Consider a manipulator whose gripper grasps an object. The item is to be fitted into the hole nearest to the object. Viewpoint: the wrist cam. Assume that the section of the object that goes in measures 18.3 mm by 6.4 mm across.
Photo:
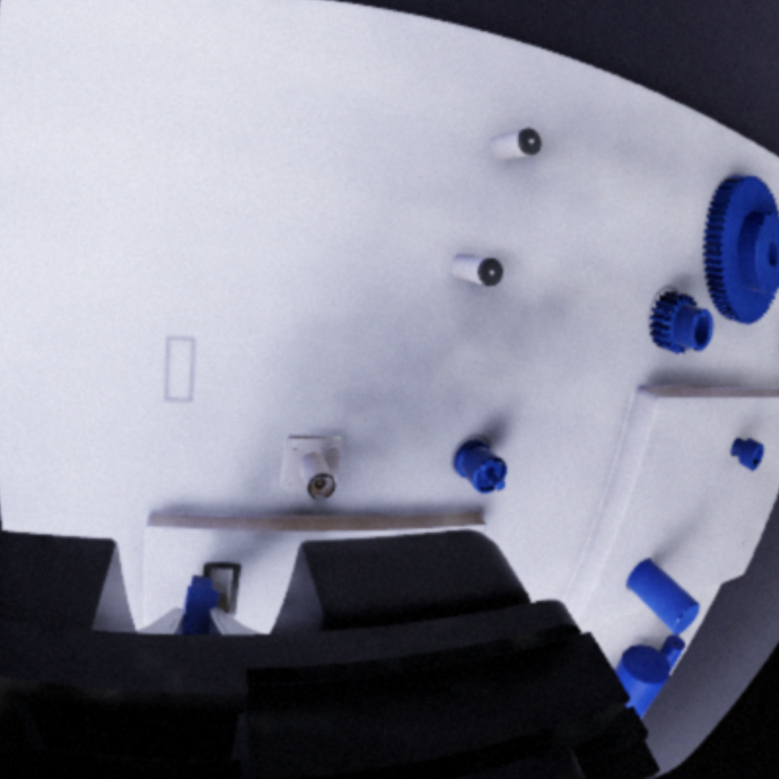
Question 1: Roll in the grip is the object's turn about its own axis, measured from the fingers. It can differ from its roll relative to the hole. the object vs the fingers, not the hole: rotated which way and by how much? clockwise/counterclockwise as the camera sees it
clockwise, 10°

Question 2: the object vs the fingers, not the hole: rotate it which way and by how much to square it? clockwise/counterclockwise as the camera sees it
counterclockwise, 10°

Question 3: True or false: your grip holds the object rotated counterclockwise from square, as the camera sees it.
False

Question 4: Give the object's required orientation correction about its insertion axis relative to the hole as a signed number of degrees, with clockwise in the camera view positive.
-8°

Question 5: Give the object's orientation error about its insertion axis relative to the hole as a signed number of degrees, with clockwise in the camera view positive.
8°

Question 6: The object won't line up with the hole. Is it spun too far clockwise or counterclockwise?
It's spun 8° too far clockwise.

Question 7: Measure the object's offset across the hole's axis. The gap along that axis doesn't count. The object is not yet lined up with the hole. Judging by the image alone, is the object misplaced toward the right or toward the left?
Toward the left

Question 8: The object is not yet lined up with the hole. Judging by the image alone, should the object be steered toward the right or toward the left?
Toward the right

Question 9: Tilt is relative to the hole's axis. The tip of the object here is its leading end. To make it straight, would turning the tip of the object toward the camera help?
Yes
